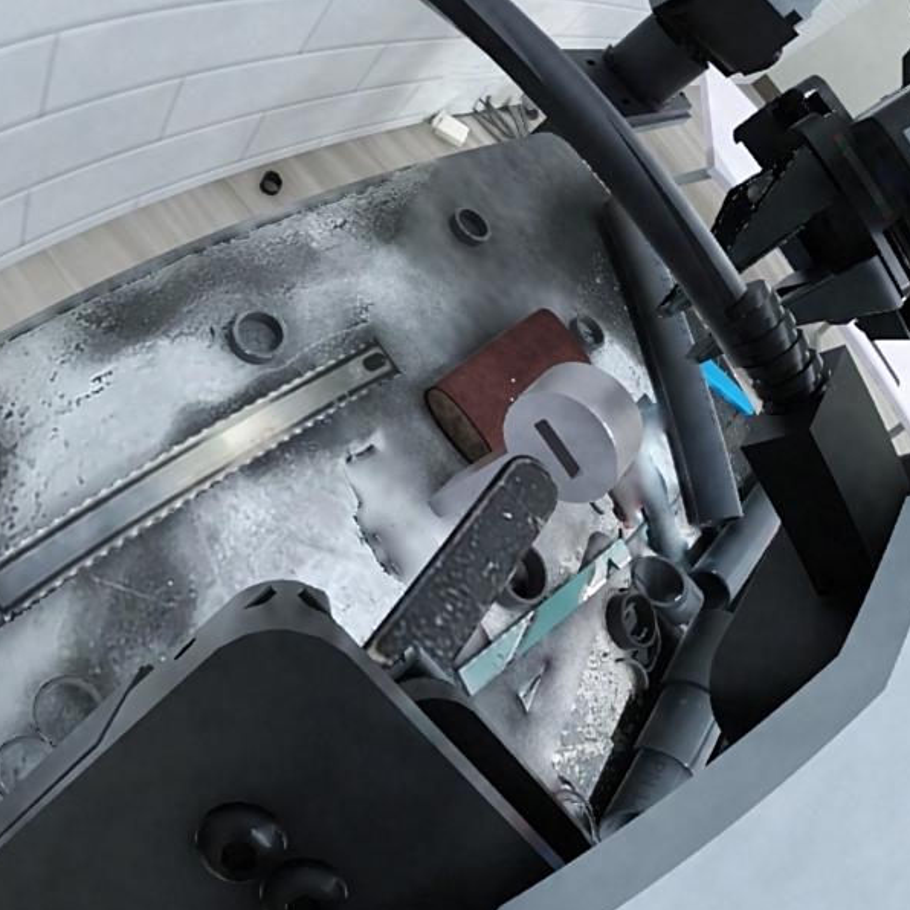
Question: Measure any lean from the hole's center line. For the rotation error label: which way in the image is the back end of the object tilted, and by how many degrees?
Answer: Right, 5°

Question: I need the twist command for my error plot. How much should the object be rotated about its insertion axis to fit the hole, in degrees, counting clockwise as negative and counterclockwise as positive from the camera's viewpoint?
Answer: -6°

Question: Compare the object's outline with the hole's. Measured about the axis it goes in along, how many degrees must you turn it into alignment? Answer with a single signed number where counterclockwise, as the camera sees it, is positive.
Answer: -6 degrees

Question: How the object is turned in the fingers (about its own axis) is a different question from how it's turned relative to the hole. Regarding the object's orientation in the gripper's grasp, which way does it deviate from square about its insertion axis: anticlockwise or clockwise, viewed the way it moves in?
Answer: Anticlockwise

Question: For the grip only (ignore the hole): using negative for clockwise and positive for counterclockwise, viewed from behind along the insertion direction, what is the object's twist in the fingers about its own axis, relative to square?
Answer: 7°

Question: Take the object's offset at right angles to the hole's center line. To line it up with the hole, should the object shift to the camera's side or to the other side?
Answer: the other side

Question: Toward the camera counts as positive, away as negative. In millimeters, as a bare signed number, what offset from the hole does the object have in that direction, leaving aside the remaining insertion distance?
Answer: 4.1
